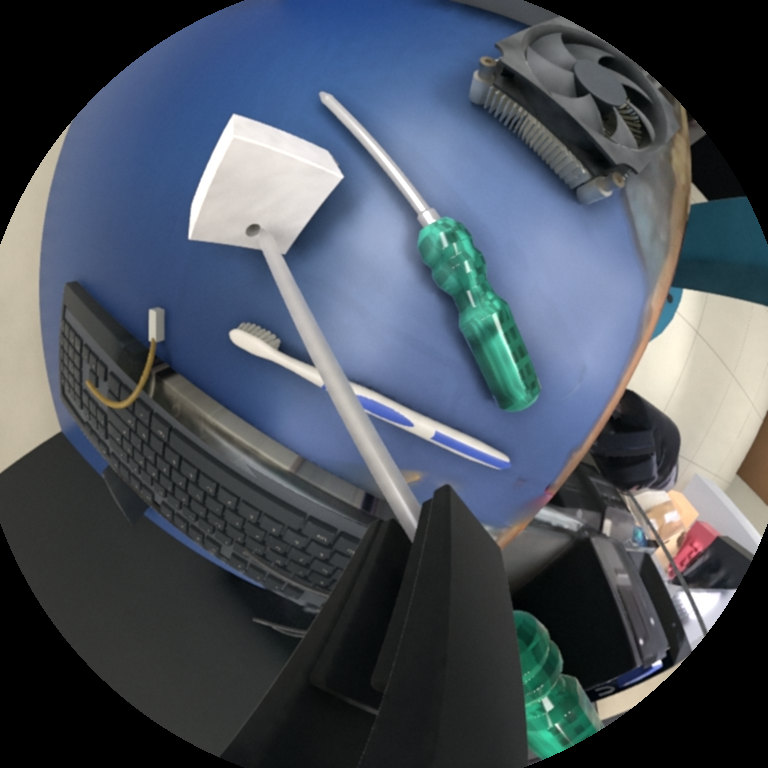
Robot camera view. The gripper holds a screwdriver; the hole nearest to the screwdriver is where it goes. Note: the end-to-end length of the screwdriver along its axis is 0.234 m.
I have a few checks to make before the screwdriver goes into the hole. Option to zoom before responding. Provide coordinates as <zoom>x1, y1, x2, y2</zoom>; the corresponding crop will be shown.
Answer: <zoom>210, 190, 310, 290</zoom>
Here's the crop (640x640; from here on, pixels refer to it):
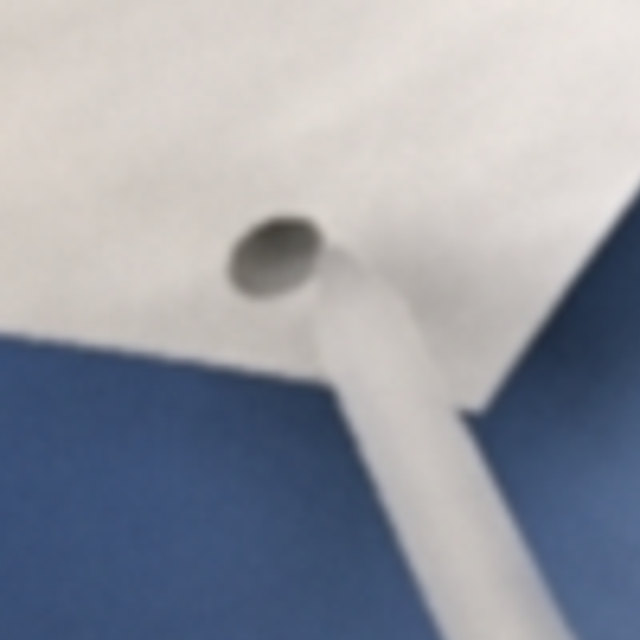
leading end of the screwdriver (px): [328, 256]
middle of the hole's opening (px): [276, 258]
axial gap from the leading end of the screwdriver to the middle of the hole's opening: 2 mm
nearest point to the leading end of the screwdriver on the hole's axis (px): [278, 271]
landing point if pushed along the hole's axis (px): [325, 242]
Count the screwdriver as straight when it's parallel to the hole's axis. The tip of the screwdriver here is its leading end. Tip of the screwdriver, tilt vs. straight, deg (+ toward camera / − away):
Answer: -9.8°
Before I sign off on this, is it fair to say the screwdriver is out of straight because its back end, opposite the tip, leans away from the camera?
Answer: No
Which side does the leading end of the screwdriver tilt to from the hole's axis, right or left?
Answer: left
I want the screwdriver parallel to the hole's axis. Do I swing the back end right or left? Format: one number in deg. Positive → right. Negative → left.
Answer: -7.2
